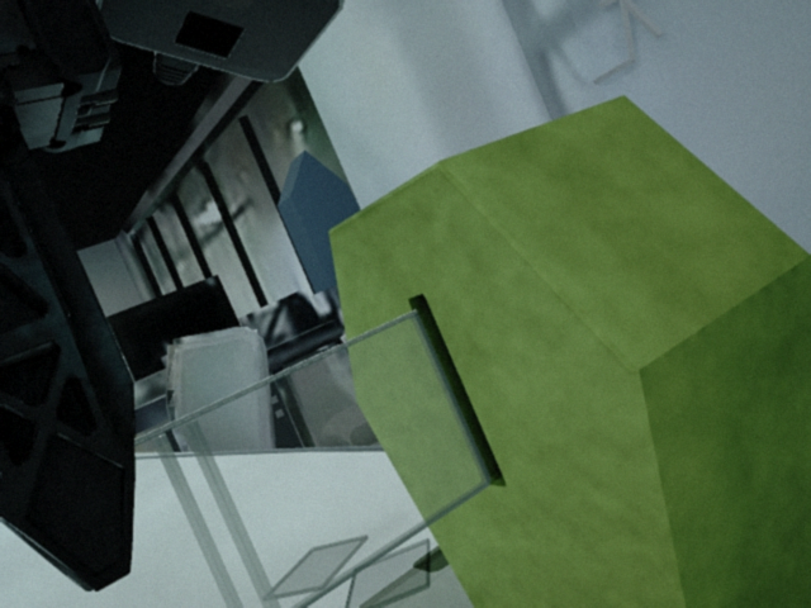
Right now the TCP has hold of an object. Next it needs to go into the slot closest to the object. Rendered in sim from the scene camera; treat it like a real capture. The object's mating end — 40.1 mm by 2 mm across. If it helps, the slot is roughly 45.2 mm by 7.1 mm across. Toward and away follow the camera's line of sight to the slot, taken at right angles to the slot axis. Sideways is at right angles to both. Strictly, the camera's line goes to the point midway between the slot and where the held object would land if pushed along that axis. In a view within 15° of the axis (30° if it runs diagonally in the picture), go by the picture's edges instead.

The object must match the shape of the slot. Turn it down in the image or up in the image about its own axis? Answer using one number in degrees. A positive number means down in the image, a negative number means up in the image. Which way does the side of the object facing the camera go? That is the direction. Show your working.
Across its leading end, its midline runs from [414, 310] to [490, 483]
Matched to the slot, that would run from [416, 309] to [488, 482]
So it's rolled about 2° up in the image
So: 2
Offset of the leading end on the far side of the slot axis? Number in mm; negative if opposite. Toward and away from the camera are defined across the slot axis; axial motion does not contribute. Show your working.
Leading end at [452, 396], slot at [456, 391]
Gap along the axis ≈ 3.0 mm
Pushed straight in, it lands at [463, 390]
Its miss has a component of 5.9 px towards the camera
Scale that way ≈ 2.4 px/mm
Offset = 5.9 / 2.4 = 2.5 mm
So: -2.5
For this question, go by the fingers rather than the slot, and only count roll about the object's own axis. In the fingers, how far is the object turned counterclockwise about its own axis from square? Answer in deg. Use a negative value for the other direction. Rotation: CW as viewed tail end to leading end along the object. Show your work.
Across its leading end, its midline runs from [414, 310] to [490, 483]
Square in the fingers, that would run from [415, 309] to [489, 482]
So it's rolled about 1° counterclockwise
So: 1
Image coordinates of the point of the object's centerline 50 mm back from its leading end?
[241, 515]
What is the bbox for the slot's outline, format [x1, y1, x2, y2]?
[407, 293, 507, 486]
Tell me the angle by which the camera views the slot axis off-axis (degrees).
59 deg
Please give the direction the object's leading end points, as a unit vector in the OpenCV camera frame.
[0.78, -0.35, 0.52]
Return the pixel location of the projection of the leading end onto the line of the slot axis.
[446, 397]
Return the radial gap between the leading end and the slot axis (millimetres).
2.5 mm
